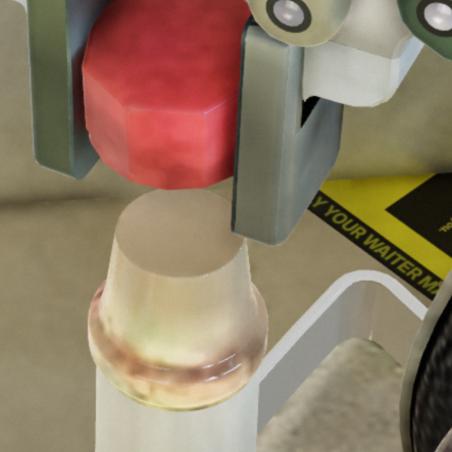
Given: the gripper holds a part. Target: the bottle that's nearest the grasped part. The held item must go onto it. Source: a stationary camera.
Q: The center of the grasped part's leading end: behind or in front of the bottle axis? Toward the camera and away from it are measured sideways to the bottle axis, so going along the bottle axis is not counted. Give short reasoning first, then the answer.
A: Leading end at (179, 120), bottle at (180, 231)
Gap along the axis ≈ 22.7 mm
Pushed straight on, it lands at (177, 240)
Its miss has a component of 9.3 px toward the viewer
Scale that way ≈ 5.16 px/mm
Offset = 9.3 / 5.16 = 1.8 mm
Answer: In front
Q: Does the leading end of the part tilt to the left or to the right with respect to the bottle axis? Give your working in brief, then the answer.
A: Leading end at (179, 120)
10 mm back along its center line: (178, 67)
If it were straight, that would be at (180, 63)
The difference has a component of 2.2 px to the left
At about 7.75 px/mm, that's 2.2 / 7.75 = 0.3 mm
Its back end leans asin(0.3 / 10) = 2° that way, so its leading end points to the right
Answer: Right
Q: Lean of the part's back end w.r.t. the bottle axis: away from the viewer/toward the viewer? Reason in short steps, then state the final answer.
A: If it were straight, the part would be seen about 47° from end-on
It's seen about 43° from end-on
Its back end leans 47 - 43 = 4° toward the viewer, so its leading end points away from the viewer
Answer: Toward
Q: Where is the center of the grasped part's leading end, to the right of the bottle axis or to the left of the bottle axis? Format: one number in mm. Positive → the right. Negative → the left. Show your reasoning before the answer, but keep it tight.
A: Leading end at (179, 120), bottle at (180, 231)
Gap along the axis ≈ 22.7 mm
Pushed straight on, it lands at (177, 240)
Its miss has a component of 3.0 px to the left
Scale that way ≈ 7.2 px/mm
Offset = 3.0 / 7.2 = 0.4 mm
Answer: -0.4
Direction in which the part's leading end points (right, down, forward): [0.03, 0.67, 0.74]
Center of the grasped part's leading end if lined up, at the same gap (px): (183, 111)
